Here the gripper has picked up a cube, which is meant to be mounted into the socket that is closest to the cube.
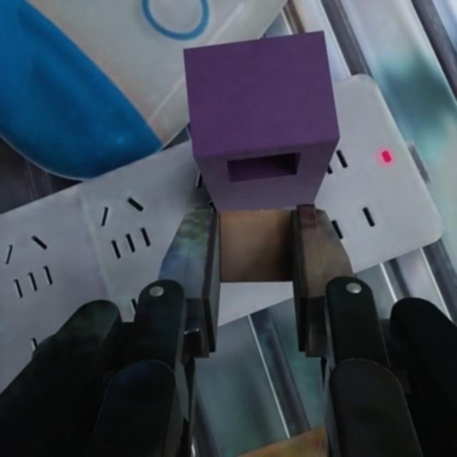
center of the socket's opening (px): (262,168)
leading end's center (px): (255,214)
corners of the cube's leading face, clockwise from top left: (218,210), (291,209), (287,217), (224,218)
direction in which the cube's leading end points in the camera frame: [-0.01, -1.00, 0.09]
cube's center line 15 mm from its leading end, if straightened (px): (261,265)
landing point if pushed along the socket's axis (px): (250,173)

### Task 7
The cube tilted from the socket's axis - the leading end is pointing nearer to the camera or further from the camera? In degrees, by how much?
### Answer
nearer, 5.5°

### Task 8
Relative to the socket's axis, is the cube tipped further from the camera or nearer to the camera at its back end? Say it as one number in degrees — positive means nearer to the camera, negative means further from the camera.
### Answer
-5.5

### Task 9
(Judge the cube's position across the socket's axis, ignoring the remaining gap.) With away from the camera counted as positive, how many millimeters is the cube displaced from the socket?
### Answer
3.3 mm

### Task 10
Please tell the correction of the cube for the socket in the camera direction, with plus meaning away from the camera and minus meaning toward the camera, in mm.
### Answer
-3.3 mm

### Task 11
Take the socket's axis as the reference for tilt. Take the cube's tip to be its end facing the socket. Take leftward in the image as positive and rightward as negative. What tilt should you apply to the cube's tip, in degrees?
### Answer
5.5°
